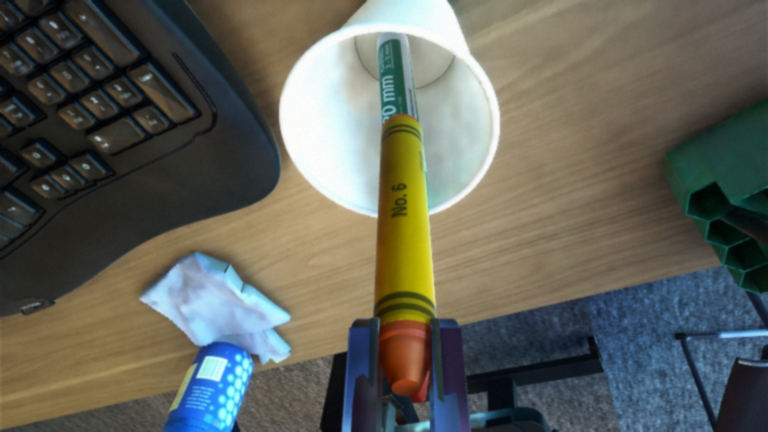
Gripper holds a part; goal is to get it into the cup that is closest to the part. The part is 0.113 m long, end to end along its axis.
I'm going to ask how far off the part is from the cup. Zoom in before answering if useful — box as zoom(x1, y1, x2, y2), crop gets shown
zoom(250, 0, 660, 410)
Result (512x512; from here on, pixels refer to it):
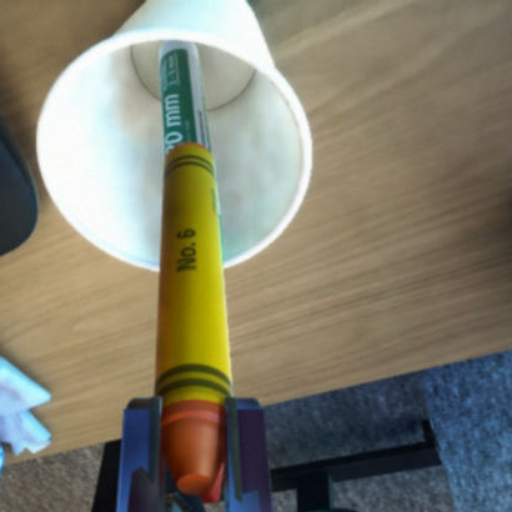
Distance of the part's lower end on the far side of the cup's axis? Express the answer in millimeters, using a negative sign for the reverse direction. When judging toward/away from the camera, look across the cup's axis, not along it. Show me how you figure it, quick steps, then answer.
Leading end at (189, 163), cup at (172, 167)
Gap along the axis ≈ 2.8 mm
Pushed straight in, it lands at (190, 159)
Its miss has a component of 11.7 px closer to the camera
Scale that way ≈ 2.73 px/mm
Offset = 11.7 / 2.73 = 4.3 mm
Final answer: -4.3
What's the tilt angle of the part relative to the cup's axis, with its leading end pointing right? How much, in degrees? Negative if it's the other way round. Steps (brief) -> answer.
Leading end at (189, 163)
50 mm back along its center line: (190, 262)
If it were straight, that would be at (172, 261)
The difference has a component of 18.5 px right
At about 3.92 px/mm, that's 18.5 / 3.92 = 4.7 mm
Its rear end leans asin(4.7 / 50) = 5° that way, so its leading end points left
Final answer: -5
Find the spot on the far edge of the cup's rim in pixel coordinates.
(155, 264)
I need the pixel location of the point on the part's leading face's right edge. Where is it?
(213, 167)
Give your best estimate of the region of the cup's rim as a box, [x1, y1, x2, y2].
[47, 40, 301, 266]
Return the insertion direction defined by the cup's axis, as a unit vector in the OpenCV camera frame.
[0.11, -0.63, 0.77]
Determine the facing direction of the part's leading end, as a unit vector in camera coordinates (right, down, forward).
[0.02, -0.63, 0.77]
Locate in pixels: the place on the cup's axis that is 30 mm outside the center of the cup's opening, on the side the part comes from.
(161, 220)
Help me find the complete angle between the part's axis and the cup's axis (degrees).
5 deg
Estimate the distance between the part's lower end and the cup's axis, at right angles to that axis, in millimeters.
6.5 mm
